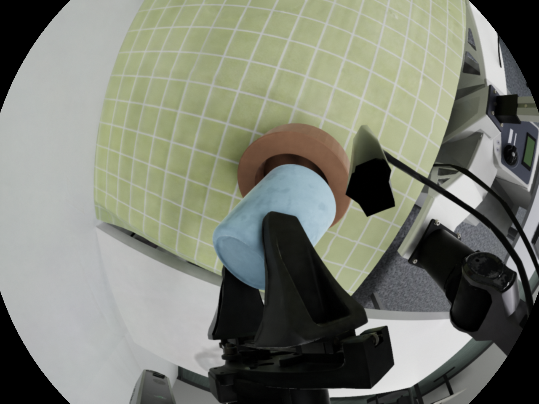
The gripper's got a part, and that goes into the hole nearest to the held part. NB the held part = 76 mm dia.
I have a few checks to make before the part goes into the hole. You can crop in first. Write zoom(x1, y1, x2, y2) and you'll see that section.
zoom(160, 70, 400, 310)
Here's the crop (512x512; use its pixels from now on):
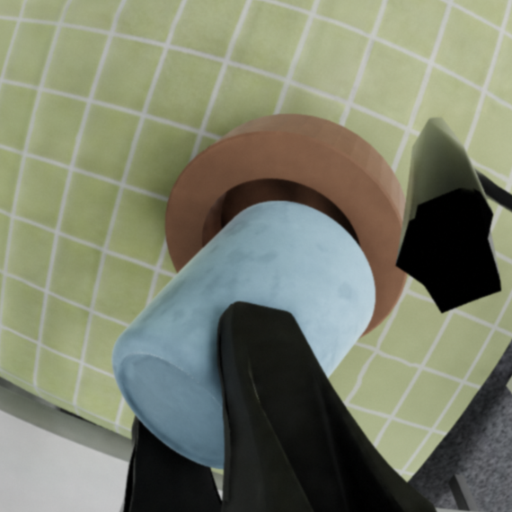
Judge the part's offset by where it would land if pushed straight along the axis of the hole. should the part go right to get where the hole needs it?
no
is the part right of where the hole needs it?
yes
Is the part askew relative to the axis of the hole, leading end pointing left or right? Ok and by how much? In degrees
Right, 11 degrees
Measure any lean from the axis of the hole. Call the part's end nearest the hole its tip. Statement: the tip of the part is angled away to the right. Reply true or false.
true
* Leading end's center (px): [291, 283]
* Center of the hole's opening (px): [278, 257]
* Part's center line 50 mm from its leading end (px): [230, 351]
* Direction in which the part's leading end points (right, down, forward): [0.53, -0.48, 0.70]
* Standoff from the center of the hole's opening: 13.8 mm
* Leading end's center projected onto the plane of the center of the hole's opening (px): [298, 266]
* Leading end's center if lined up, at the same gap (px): [270, 273]
